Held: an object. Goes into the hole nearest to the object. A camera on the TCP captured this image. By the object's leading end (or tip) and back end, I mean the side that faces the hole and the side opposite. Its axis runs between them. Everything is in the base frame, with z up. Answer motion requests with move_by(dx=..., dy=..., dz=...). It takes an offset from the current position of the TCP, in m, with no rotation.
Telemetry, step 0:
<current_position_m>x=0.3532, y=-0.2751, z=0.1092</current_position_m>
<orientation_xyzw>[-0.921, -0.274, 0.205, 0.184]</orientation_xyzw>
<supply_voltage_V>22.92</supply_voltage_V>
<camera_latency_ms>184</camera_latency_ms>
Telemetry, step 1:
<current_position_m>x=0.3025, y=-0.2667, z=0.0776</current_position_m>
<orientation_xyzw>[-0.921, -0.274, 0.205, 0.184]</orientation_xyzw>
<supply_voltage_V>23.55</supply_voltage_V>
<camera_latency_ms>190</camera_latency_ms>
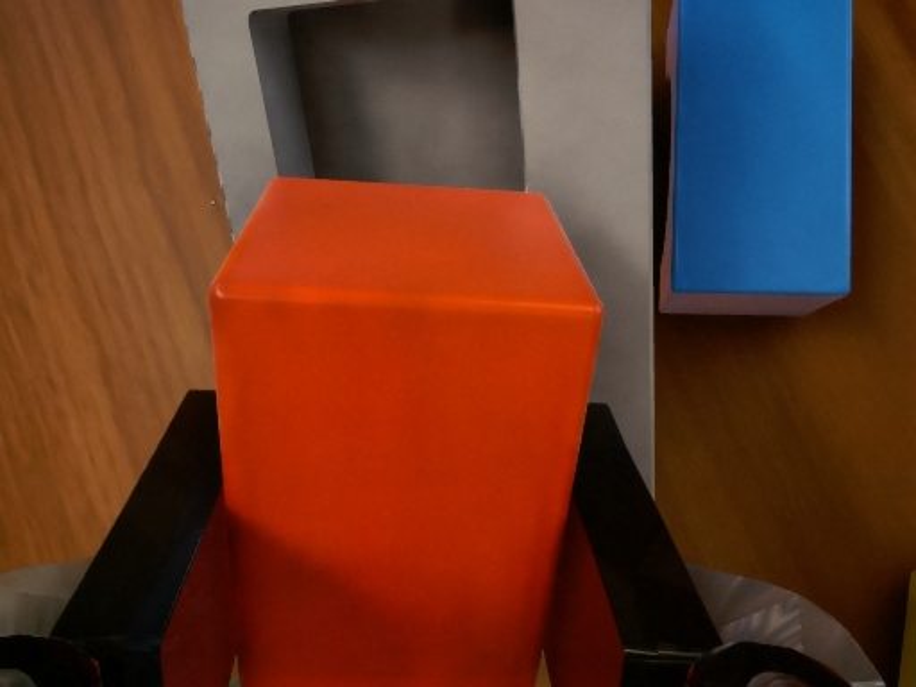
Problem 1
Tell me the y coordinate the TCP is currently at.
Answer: -0.2667
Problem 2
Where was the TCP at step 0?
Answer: x=0.3532, y=-0.2751, z=0.1092
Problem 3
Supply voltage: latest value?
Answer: 23.55 V
